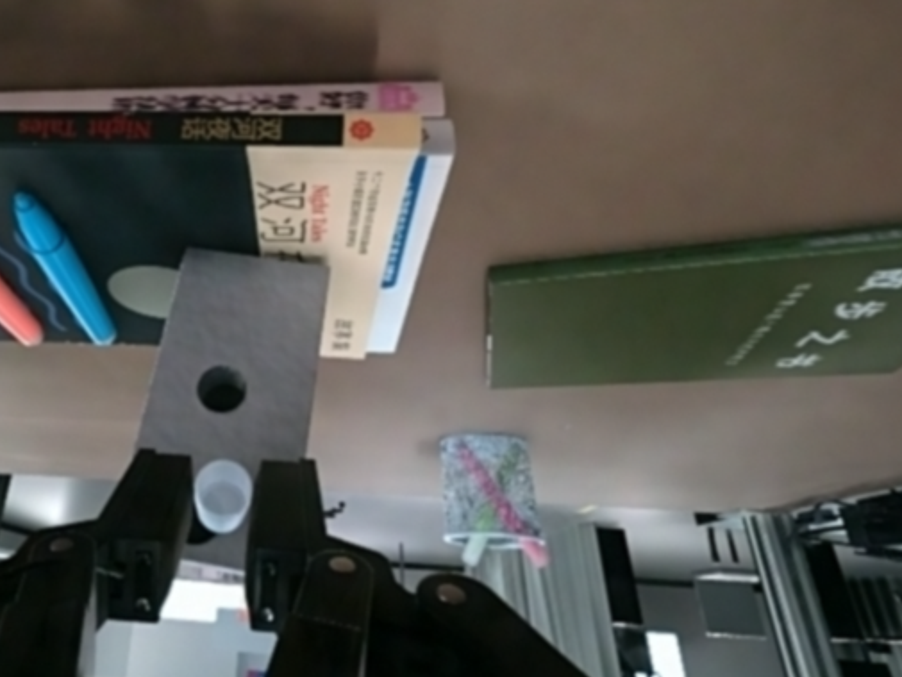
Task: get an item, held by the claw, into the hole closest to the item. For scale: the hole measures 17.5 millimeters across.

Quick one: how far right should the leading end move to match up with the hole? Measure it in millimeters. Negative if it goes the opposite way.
-8.7
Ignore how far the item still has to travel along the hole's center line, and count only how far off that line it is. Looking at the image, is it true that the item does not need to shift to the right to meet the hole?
Yes
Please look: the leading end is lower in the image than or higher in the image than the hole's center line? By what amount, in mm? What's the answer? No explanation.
2.1 mm higher
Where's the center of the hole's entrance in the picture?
(195, 515)
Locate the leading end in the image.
(221, 506)
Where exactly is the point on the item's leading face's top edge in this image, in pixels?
(222, 481)
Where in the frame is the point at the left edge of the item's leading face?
(197, 506)
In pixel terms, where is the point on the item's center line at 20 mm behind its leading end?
(222, 495)
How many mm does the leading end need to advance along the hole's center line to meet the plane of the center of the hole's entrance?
Can't tell exactly when looking along the axis: about 0 to 15 mm. A side view would help.
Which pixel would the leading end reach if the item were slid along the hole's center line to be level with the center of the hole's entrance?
(222, 508)
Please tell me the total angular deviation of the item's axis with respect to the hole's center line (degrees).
4.1
